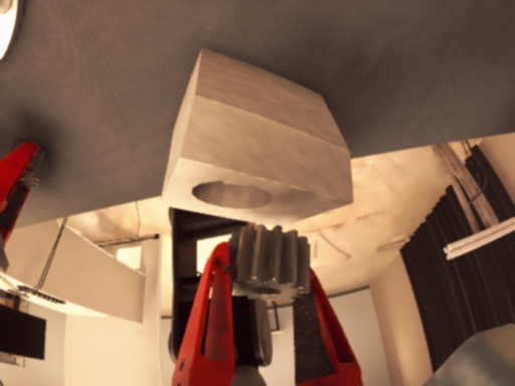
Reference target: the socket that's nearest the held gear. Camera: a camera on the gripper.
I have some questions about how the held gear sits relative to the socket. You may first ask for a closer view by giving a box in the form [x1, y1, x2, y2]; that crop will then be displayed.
[170, 100, 440, 370]
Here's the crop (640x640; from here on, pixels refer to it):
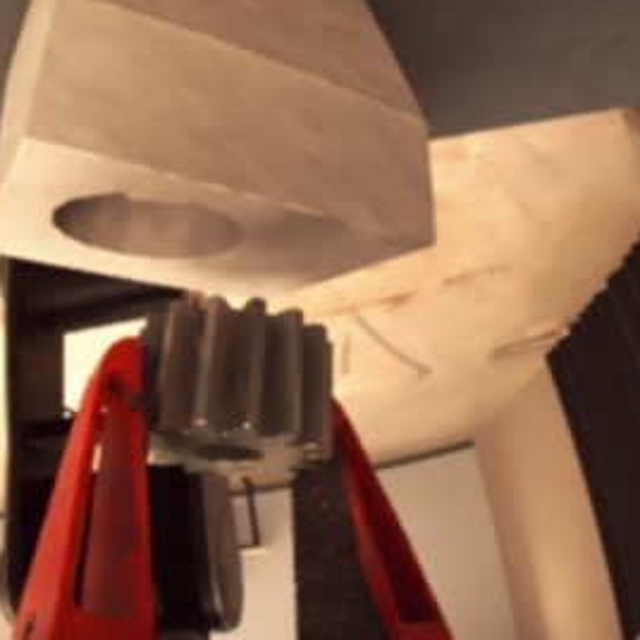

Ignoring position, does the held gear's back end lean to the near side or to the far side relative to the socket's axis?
near side

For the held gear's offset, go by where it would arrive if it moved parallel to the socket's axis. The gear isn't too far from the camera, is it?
Yes, it is.

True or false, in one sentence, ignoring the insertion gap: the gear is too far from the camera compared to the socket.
True, it is too far from the camera.

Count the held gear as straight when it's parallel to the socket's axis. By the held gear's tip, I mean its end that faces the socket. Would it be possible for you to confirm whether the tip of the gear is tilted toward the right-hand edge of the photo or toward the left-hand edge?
It is tilted toward the right-hand edge.

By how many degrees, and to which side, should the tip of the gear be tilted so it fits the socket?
3° to the left

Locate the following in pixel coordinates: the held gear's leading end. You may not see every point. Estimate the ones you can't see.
x=236, y=341

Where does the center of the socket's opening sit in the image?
x=147, y=231

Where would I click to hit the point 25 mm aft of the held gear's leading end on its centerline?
x=225, y=452

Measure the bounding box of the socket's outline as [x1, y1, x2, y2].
[51, 193, 244, 258]

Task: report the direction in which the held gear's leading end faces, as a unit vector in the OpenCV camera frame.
[0.10, -0.80, 0.59]

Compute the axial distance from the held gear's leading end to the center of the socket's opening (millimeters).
22 mm

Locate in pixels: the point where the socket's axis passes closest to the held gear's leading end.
x=138, y=331

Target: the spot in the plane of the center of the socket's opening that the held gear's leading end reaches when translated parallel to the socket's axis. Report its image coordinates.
x=241, y=244

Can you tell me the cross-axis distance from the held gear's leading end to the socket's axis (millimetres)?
22 mm
